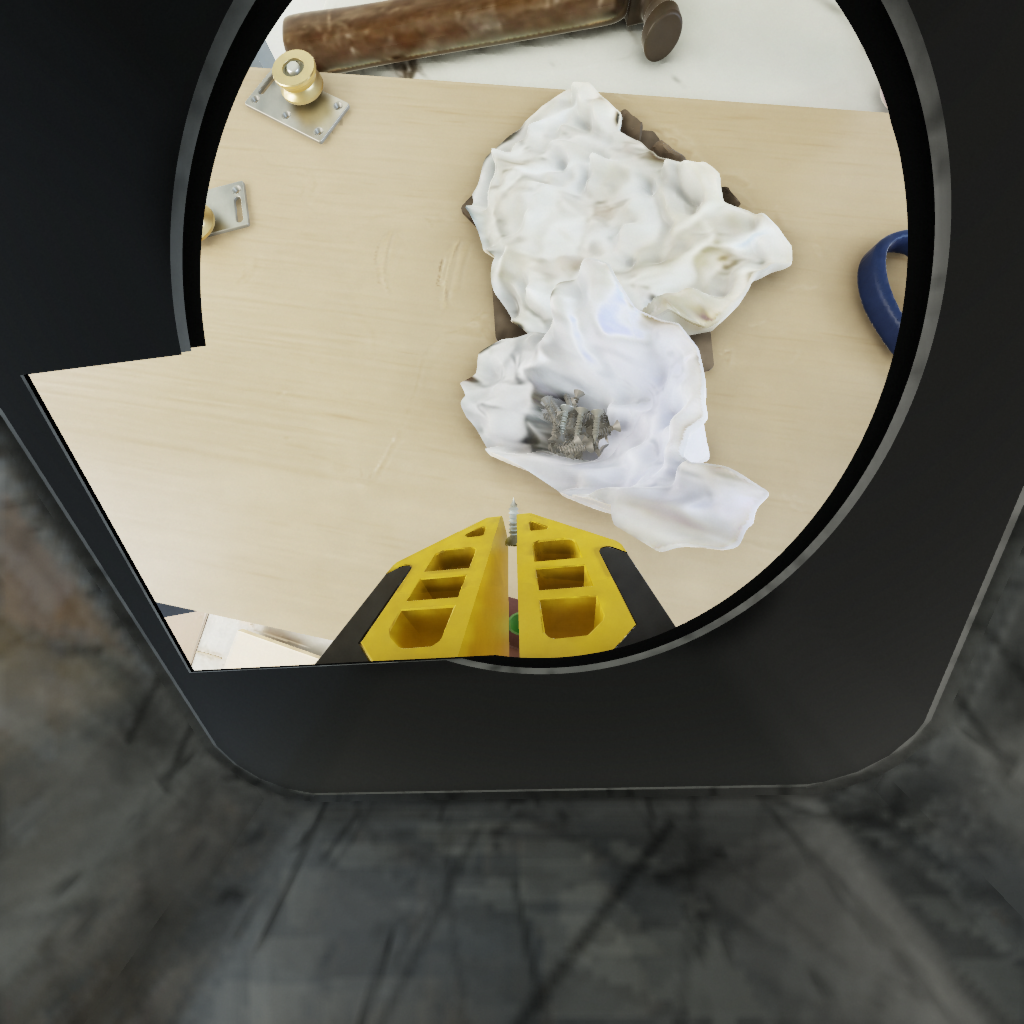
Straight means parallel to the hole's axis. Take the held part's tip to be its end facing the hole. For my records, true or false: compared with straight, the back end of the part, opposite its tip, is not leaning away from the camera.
False
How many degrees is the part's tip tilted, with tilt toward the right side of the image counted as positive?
-2°
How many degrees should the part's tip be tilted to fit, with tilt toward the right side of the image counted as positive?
2°
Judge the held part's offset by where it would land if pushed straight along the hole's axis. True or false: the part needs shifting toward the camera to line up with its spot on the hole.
True
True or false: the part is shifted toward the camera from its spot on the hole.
False
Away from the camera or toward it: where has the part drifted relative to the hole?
Away from it
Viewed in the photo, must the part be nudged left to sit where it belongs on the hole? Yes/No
No
